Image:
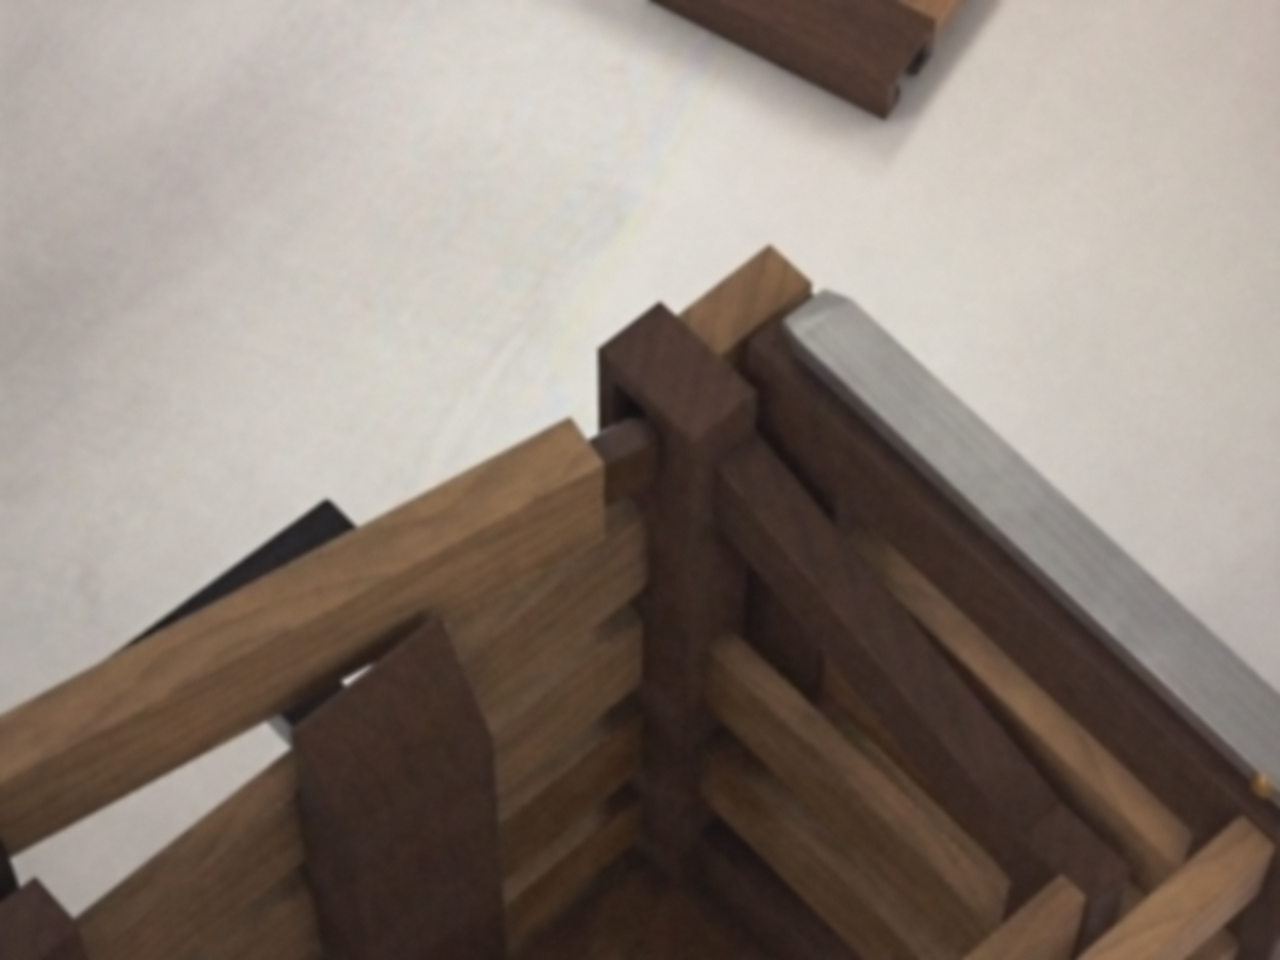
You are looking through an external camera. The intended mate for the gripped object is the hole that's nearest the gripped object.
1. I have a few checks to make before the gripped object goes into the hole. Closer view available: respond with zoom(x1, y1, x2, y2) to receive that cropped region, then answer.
zoom(470, 230, 890, 650)
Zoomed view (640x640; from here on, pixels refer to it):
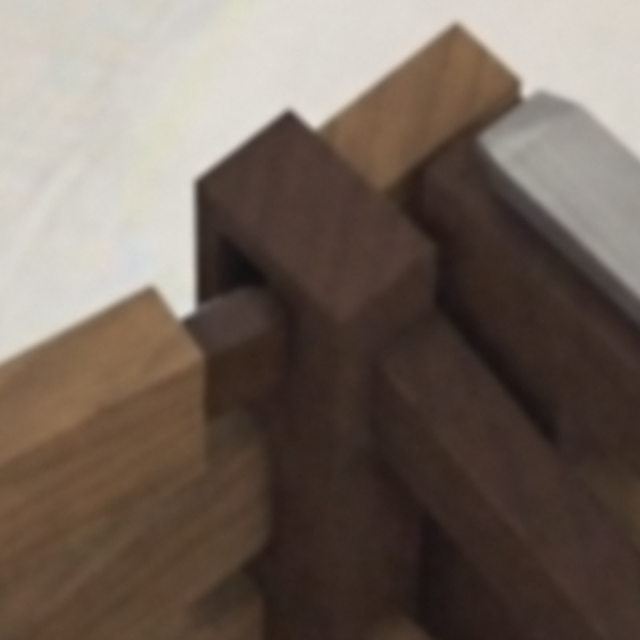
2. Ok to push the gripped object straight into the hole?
Not yet. Swing the gripped object's tail end 10 deg down in the image and 4 deg toward the camera, pivoting on its leading end. Move the gripped object 4.1 mm up in the image and 4.0 mm away from the camera. Then push it straight in.
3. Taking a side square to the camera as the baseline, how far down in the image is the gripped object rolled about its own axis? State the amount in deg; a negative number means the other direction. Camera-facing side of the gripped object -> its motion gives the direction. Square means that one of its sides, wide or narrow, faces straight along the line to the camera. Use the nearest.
-26
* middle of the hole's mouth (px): (242, 296)
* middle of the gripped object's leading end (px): (276, 327)
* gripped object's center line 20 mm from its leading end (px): (86, 428)
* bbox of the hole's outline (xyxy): [221, 235, 264, 355]
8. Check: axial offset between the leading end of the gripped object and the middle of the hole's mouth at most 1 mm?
yes
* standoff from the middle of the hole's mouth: 0.7 mm
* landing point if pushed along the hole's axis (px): (282, 322)
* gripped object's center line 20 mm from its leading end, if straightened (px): (110, 457)
